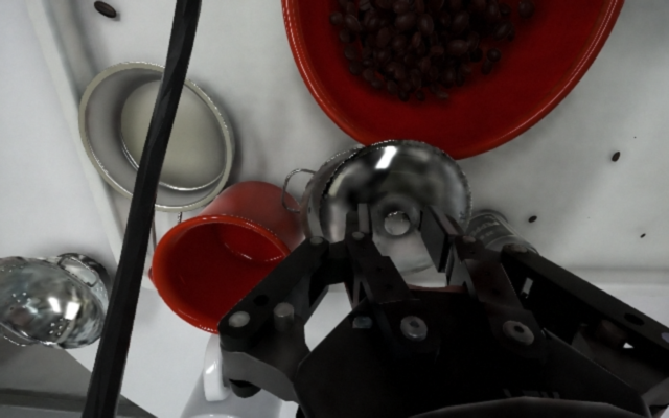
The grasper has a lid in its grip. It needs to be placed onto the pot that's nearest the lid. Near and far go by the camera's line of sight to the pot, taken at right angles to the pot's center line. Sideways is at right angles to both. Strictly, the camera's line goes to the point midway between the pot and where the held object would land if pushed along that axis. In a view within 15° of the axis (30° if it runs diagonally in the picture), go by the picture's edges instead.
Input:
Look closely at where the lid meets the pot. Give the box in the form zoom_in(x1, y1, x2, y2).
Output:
zoom_in(200, 70, 480, 350)
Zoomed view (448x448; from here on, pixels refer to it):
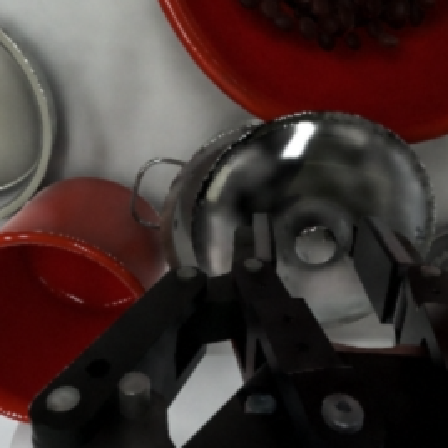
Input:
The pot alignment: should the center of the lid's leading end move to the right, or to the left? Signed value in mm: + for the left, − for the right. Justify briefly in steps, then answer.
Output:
Leading end at (311, 232), pot at (272, 233)
Gap along the axis ≈ 21.8 mm
Pushed straight on, it lands at (301, 210)
Its miss has a component of 35.0 px to the right
Scale that way ≈ 2.32 px/mm
Offset = 35.0 / 2.32 = 15.1 mm
Final answer: 15.1
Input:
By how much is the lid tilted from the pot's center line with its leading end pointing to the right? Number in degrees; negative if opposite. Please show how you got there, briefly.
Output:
Leading end at (311, 232)
10 mm back along its center line: (315, 244)
If it were straight, that would be at (316, 244)
The difference has a component of 0.7 px to the left
At about 2.77 px/mm, that's 0.7 / 2.77 = 0.3 mm
Its rear end leans asin(0.3 / 10) = 2° that way, so its leading end points to the right
Final answer: 2
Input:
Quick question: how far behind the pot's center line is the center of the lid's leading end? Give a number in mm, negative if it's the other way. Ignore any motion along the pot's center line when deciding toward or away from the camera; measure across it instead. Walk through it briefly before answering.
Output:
Leading end at (311, 232), pot at (272, 233)
Gap along the axis ≈ 21.8 mm
Pushed straight on, it lands at (301, 210)
Its miss has a component of 12.5 px toward the viewer
Scale that way ≈ 2.07 px/mm
Offset = 12.5 / 2.07 = 6.0 mm
Final answer: -6.0
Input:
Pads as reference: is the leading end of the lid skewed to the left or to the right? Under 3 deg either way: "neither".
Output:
neither
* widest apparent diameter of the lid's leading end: 246 px
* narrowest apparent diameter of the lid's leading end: 216 px
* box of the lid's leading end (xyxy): [191, 110, 434, 330]
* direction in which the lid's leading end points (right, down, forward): [0.03, -0.41, 0.91]
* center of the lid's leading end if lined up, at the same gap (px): (278, 257)
